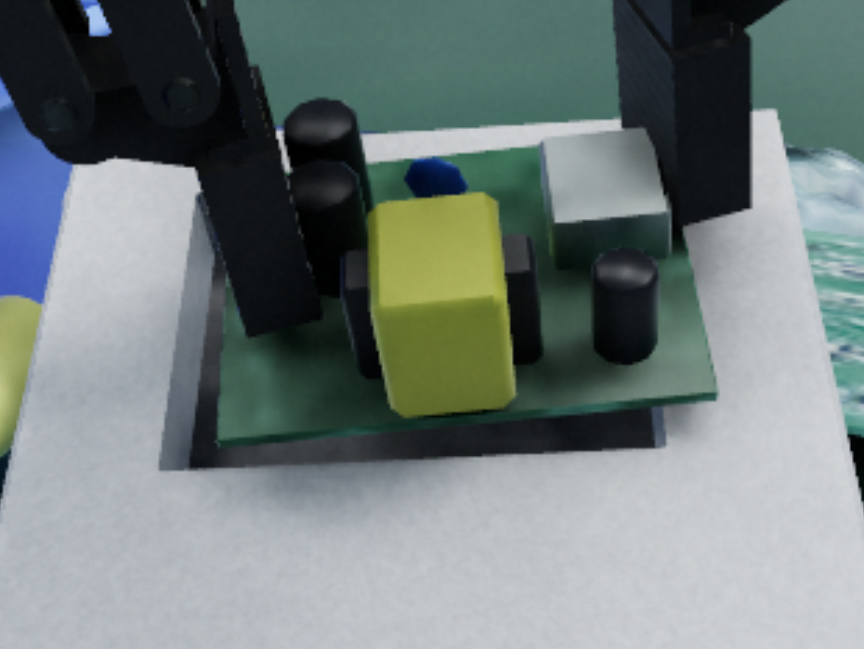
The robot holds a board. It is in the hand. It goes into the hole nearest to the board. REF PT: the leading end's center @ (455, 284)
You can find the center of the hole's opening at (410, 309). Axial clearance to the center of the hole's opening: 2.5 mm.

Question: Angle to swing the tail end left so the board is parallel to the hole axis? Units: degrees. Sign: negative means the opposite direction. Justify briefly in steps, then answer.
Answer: Leading end at (455, 284)
10 mm back along its center line: (447, 217)
If it were straight, that would be at (448, 218)
The difference has a component of 1.7 px left
At about 10.2 px/mm, that's 1.7 / 10.2 = 0.2 mm
Its tail end leans asin(0.2 / 10) = 1° that way, so its leading end points right
=> -1
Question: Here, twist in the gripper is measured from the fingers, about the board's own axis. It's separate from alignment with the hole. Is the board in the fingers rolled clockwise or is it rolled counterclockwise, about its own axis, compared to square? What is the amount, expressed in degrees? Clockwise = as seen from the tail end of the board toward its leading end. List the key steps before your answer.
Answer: Across its leading end, its midline runs from (227, 307) to (688, 260)
Square in the fingers, that would run from (229, 342) to (676, 227)
So it's rolled about 11° clockwise
=> clockwise, 11 degrees
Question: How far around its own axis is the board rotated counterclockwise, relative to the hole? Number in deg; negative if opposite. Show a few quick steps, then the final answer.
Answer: Across its leading end, its midline runs from (227, 307) to (688, 260)
Matched to the hole, that would run from (228, 299) to (689, 268)
So it's rolled about 3° counterclockwise
=> 3
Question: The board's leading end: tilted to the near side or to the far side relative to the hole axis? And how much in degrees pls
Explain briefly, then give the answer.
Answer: Leading end at (455, 284)
10 mm back along its center line: (447, 217)
If it were straight, that would be at (448, 218)
The difference has a component of 1.1 px to the far side
At about 7.5 px/mm, that's 1.1 / 7.5 = 0.1 mm
Its tail end leans asin(0.1 / 10) = 1° that way, so its leading end points to the near side
=> near side, 1 degree
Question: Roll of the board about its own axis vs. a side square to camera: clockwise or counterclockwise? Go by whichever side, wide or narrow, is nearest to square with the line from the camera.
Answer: clockwise
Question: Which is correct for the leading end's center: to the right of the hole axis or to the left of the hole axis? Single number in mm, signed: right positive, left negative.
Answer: 5.0
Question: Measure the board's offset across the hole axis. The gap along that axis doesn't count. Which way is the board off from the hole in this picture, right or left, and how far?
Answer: Right, 5.0 mm
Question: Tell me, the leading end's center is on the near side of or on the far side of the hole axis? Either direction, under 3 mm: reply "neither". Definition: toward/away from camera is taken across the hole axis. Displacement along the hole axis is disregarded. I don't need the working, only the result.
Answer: neither
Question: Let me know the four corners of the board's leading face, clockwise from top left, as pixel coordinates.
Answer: (234, 184), (662, 140), (718, 401), (218, 449)
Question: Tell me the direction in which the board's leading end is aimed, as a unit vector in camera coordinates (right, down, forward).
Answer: [0.10, 0.62, 0.78]
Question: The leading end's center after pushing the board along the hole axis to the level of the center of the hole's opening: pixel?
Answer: (457, 299)
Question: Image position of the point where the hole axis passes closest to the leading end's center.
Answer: (408, 293)
